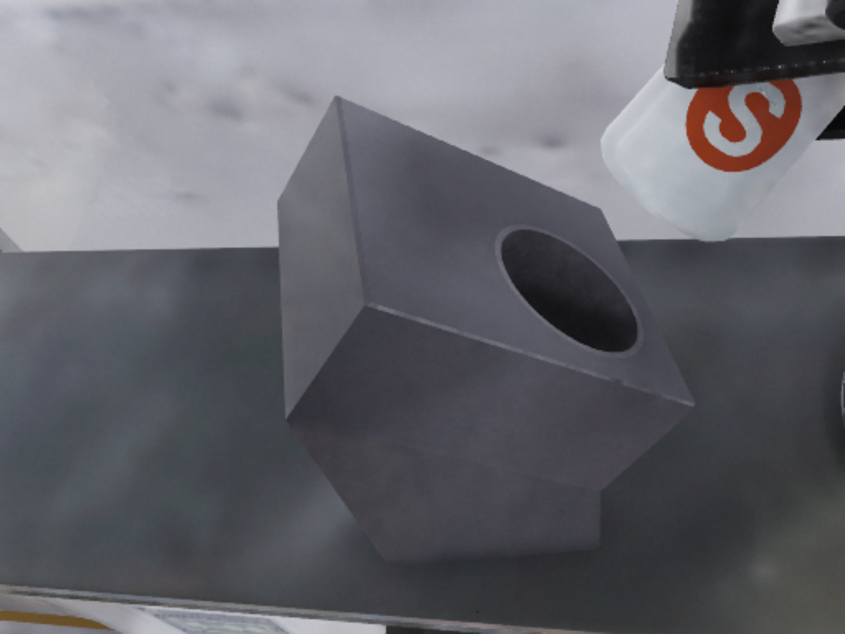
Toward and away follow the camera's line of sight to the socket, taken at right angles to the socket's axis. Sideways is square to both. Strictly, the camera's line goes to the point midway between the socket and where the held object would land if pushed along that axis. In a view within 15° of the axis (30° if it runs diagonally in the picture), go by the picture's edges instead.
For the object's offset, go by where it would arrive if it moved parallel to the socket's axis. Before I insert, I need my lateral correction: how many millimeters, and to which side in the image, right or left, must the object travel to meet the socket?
0.8 mm, left

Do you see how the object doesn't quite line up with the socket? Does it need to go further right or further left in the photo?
It needs to go further left.

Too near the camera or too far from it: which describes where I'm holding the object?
Too far from it.
